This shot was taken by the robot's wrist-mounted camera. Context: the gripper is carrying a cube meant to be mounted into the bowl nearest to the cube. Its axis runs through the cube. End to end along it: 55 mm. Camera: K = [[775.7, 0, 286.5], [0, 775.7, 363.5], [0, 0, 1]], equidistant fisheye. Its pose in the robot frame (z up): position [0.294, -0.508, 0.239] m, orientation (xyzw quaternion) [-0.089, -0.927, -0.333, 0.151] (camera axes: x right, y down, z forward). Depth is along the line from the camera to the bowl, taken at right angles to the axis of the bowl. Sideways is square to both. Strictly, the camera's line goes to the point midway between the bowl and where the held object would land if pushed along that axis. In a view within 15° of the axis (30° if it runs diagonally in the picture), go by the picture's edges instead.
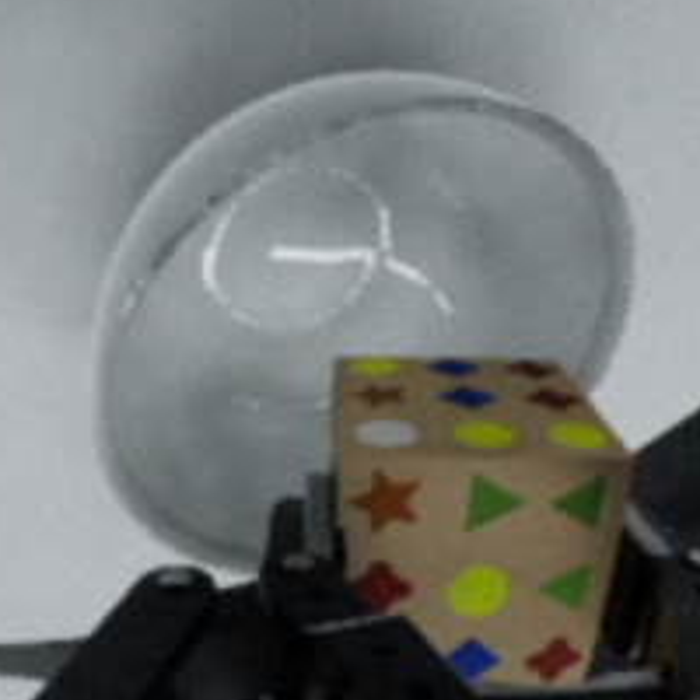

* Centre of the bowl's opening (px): x=395, y=385
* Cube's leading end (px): x=437, y=459
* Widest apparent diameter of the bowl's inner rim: 567 px
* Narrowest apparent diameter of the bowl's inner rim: 392 px
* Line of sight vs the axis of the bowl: 49°
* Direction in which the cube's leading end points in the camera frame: [0.04, -0.32, 0.95]
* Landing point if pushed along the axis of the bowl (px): x=402, y=408
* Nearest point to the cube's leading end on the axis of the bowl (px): x=432, y=437
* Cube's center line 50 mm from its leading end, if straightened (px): x=544, y=616

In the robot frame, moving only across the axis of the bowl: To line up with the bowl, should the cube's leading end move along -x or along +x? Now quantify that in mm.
+x, 2.1 mm

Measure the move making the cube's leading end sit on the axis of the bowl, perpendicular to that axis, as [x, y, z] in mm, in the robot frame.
[2.1, -8.6, 0.0]

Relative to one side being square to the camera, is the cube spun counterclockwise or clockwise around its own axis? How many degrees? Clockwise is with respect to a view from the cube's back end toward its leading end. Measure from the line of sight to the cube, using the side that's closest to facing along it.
Clockwise, 20°

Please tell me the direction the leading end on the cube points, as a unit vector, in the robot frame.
[-0.33, 0.36, -0.87]

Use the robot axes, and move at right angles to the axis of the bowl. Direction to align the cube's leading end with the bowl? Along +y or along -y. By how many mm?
-y, 8.6 mm

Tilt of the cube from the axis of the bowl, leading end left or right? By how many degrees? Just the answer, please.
Right, 7°

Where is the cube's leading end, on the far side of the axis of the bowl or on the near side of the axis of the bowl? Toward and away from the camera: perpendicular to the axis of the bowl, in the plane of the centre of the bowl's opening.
Far side

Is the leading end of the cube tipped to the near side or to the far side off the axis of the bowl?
Far side
